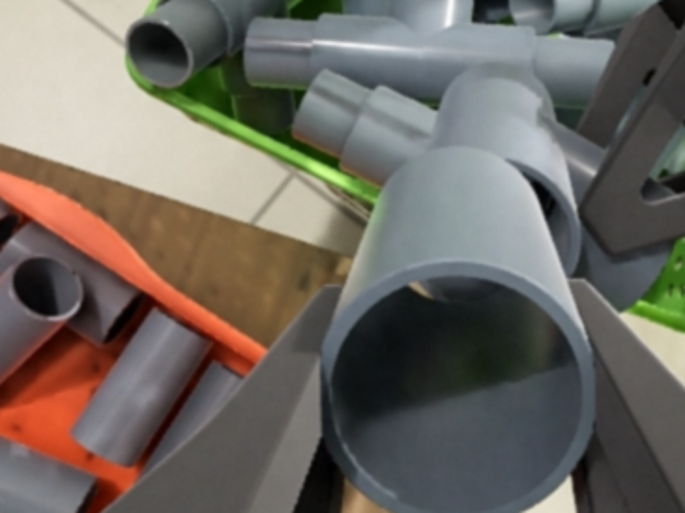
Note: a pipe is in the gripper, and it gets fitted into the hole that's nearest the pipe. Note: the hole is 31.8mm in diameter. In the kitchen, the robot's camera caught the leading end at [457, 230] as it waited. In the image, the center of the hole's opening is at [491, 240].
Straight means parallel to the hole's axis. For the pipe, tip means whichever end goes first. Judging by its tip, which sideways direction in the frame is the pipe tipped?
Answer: Left
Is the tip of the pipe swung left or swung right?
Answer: It's swung left.
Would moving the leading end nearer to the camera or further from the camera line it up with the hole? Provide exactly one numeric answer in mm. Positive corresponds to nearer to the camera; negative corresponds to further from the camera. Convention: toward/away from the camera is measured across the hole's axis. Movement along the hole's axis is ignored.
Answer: -12.8
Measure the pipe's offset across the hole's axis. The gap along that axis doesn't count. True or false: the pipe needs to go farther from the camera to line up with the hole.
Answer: True
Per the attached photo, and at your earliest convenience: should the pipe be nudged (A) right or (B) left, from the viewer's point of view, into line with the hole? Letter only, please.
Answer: A
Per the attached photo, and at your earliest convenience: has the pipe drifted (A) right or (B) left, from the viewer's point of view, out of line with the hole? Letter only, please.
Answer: B
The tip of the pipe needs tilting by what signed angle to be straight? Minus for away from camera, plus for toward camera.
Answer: +6°
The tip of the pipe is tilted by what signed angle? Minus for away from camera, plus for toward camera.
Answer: -6°
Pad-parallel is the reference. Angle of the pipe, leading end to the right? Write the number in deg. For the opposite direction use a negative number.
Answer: 1
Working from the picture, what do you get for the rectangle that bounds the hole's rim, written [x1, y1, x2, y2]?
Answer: [414, 167, 568, 310]
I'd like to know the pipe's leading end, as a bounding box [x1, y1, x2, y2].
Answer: [371, 145, 543, 312]
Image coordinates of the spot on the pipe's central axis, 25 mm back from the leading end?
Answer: [456, 284]
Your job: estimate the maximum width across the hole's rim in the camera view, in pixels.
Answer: 155 px
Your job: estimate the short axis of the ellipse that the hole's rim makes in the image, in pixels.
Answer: 142 px
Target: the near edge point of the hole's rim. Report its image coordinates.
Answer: [497, 166]
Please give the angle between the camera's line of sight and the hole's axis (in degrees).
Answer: 25°
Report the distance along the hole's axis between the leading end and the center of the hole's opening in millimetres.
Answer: 24.9 mm
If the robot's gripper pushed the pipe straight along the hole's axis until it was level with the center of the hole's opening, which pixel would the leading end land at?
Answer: [464, 180]
